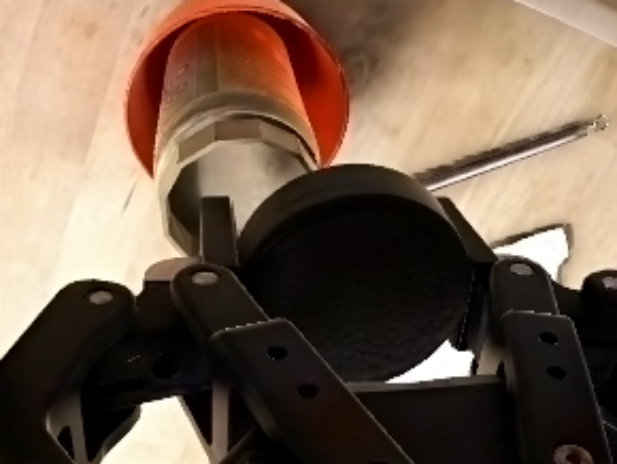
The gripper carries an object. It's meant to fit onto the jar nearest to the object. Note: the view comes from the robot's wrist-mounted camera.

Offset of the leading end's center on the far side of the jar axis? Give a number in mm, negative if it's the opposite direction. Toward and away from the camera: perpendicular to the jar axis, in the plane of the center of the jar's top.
-2
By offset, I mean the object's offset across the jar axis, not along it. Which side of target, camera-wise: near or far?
Near.
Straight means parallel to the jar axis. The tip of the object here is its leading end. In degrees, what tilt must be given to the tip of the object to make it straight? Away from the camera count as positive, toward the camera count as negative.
-4°
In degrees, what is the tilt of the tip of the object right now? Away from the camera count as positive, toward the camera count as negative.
+4°
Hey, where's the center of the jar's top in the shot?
(242, 211)
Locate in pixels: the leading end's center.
(343, 264)
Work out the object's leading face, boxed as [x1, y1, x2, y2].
[231, 160, 449, 350]
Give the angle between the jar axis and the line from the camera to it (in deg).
33 degrees
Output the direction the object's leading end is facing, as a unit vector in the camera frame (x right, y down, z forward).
[0.00, -0.48, 0.88]
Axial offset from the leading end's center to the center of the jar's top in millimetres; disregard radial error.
32 mm
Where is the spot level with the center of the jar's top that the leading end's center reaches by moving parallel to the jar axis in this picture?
(320, 188)
